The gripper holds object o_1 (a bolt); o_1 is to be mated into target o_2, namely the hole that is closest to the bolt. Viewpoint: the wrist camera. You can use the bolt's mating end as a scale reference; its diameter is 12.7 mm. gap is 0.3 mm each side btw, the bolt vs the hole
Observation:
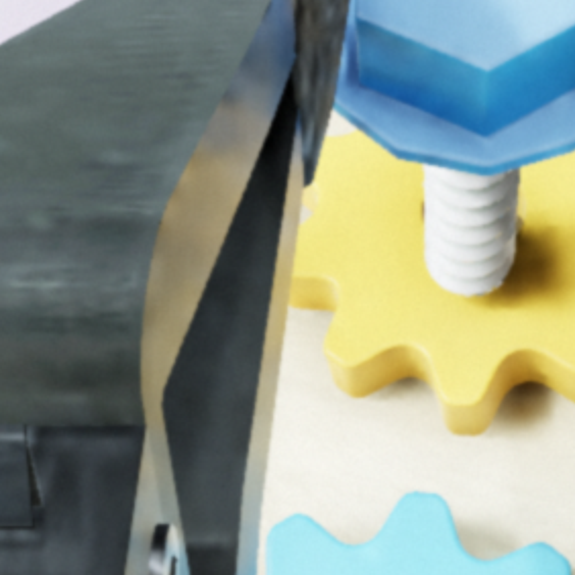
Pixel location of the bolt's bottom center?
(469, 256)
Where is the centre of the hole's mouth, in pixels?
(473, 208)
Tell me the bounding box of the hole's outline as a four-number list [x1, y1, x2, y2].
[422, 164, 525, 254]
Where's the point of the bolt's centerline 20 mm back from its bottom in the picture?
(472, 170)
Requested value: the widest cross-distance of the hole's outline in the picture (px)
104
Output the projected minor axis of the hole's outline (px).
90
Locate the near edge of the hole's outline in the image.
(481, 253)
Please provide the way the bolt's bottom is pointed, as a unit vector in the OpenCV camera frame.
[0.02, 0.65, 0.76]
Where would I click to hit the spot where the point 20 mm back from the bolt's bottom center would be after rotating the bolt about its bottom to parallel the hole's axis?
(455, 171)
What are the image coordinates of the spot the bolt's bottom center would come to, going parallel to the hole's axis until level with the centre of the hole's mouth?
(470, 263)
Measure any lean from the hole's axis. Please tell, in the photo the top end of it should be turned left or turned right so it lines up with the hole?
left
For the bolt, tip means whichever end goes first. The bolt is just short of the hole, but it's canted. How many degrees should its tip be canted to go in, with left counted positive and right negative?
-5.4°
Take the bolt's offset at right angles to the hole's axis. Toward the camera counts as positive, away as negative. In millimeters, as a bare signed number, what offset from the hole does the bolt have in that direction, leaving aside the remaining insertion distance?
8
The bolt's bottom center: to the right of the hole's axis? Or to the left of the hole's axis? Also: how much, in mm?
1 mm left
